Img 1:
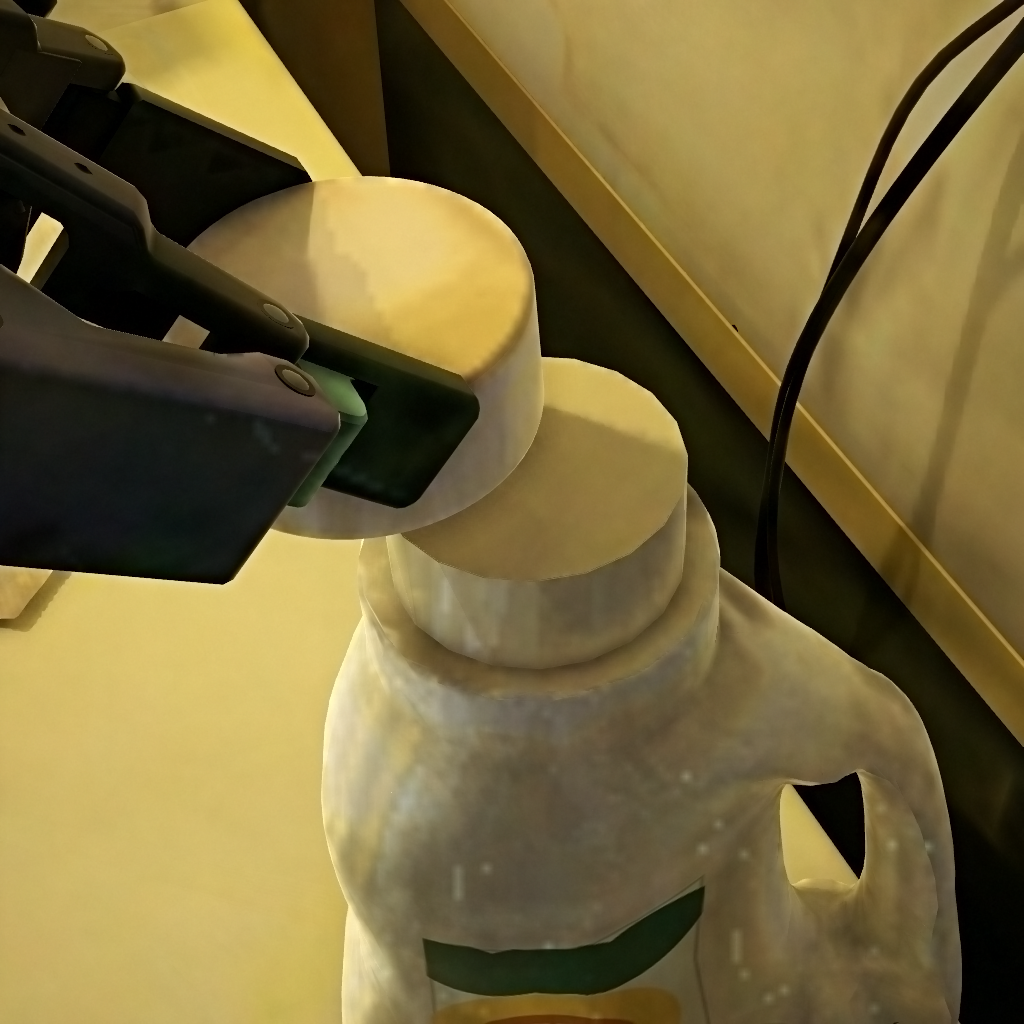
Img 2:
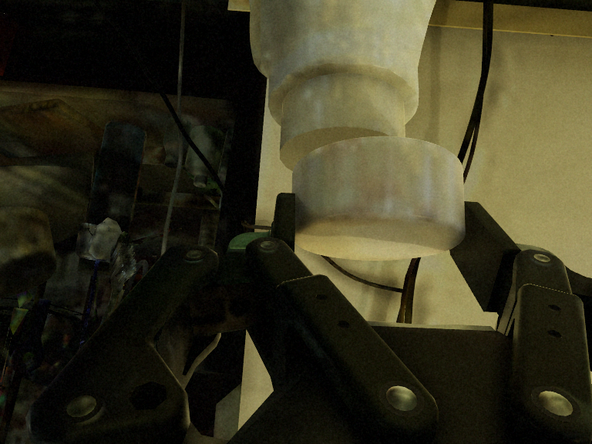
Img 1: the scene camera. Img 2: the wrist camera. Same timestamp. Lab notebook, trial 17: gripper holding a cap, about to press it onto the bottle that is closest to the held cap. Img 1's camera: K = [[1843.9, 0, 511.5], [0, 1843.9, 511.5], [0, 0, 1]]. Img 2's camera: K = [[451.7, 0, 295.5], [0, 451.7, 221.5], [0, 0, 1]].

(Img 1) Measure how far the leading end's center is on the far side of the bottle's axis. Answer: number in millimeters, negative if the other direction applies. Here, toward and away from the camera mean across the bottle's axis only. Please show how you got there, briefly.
Img 1: leading end at (361,408), bottle at (530,461)
Img 2: leading end at (374,174), bottle at (341,158)
Let g be the gap along the axis, d the offset away from img 1's camera, and s the offset to the right in img 1
s ≈ -28.1 mm
In img 1 it looks 10.8 mm out along the axis: 0.7 g + 0.72 d + 0.04 s = 10.8
In img 2 it looks 12.3 mm across the axis (right is positive): 0.88 d - 0.48 s = 12.3
Solving: g = 18.4 mm, d = -1.3 mm
Answer: -1.3
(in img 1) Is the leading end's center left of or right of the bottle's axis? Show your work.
Leading end at (361,408), bottle at (530,461)
Gap along the axis ≈ 18.7 mm
Pushed straight on, it lands at (373,484)
Its miss has a component of 158.7 px left
Scale that way ≈ 5.65 px/mm
Offset = 158.7 / 5.65 = 28.1 mm
Answer: Left
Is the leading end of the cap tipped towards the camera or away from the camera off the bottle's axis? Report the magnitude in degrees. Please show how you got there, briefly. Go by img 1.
If it were straight, the cap would be seen about 46° from end-on
It's seen about 46° from end-on
Its rear end leans 46 - 46 = 0°
Answer: 0°
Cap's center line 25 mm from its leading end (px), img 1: (344,296)
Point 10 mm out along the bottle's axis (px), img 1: (528,421)
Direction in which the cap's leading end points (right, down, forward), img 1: [0.05, 0.67, 0.74]
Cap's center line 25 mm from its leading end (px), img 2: (375,238)
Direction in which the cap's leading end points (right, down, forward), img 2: [0.04, -0.95, 0.30]
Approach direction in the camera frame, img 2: [0.04, -0.95, 0.30]
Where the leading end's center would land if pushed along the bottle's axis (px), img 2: (374,129)
